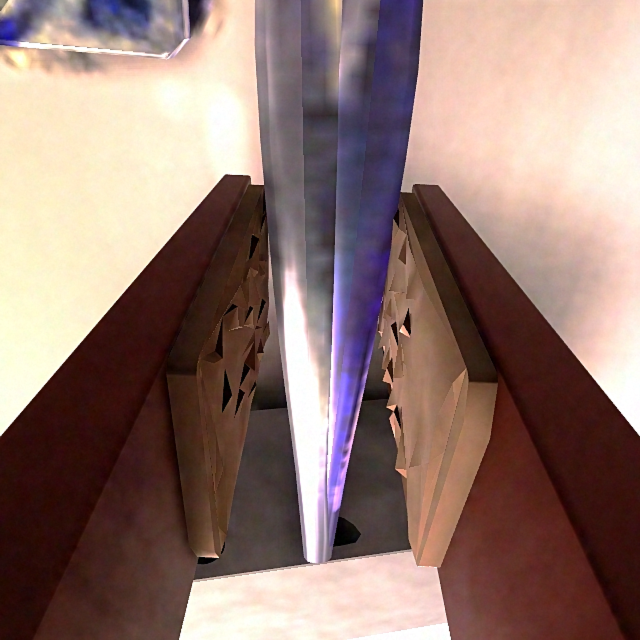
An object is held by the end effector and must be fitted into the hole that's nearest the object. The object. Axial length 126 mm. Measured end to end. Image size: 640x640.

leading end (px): (317, 556)
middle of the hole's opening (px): (331, 529)
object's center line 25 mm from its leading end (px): (320, 481)
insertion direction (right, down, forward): [-0.03, 0.85, 0.52]
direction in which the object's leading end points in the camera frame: [-0.02, 0.84, 0.54]
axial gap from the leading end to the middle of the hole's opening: 2 mm
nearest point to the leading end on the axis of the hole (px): (331, 524)
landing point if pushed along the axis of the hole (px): (317, 561)
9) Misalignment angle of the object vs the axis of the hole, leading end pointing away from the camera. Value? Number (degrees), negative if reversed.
1.2
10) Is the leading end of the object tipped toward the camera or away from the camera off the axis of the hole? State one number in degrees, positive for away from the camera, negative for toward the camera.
1.2
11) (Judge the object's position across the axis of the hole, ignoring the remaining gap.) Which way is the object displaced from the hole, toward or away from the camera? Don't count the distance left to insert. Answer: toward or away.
toward
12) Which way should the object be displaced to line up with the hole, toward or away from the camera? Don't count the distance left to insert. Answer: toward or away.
away
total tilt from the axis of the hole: 1.3°
